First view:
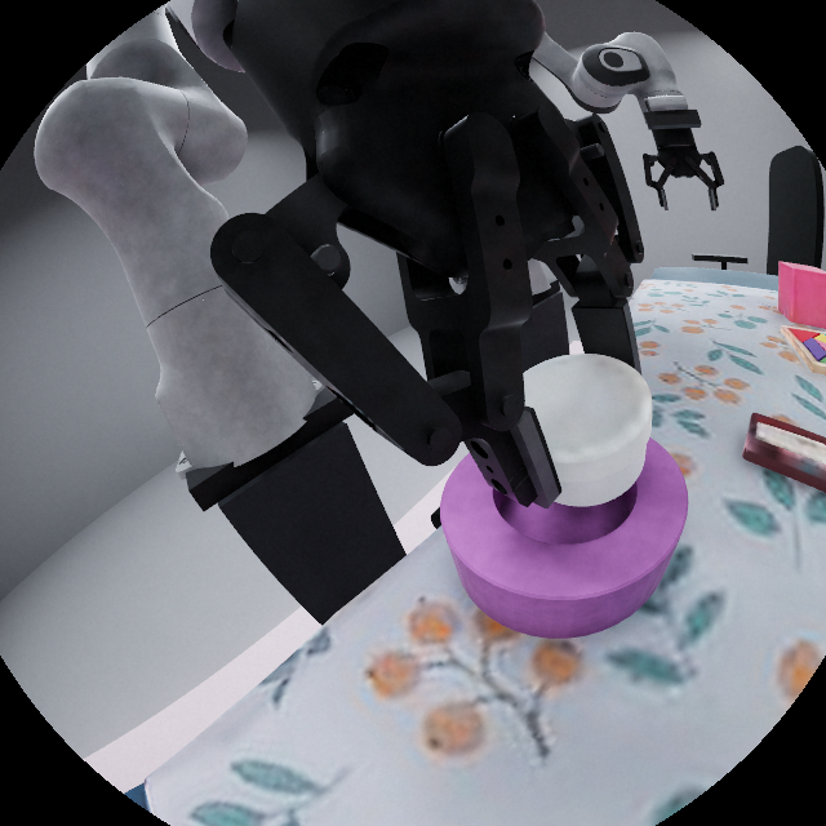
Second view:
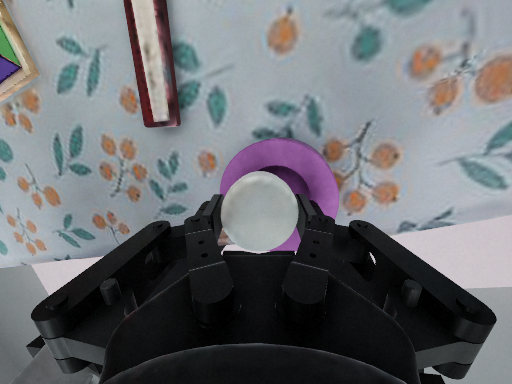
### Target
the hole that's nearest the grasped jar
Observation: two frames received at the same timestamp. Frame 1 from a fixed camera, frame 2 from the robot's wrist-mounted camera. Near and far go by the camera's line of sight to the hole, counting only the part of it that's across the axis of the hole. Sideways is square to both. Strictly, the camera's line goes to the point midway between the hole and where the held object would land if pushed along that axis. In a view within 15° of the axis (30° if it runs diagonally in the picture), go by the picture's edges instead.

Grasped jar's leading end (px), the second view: (259, 202)
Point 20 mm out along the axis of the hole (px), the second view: (271, 209)
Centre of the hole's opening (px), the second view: (275, 200)
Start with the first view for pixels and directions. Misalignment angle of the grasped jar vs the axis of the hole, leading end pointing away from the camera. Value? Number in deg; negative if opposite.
11
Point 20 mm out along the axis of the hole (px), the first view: (563, 441)
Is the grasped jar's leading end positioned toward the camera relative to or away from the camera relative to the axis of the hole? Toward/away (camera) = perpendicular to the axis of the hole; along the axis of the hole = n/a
Away
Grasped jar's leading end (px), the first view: (582, 453)
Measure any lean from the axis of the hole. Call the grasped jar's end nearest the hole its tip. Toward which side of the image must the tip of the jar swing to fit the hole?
Left
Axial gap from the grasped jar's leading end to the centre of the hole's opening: 6.9 mm
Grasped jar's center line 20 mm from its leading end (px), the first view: (576, 416)
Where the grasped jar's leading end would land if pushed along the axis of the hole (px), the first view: (582, 466)
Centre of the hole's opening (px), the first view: (564, 483)
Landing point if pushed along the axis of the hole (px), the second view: (260, 199)
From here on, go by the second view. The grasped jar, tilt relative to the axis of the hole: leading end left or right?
Left
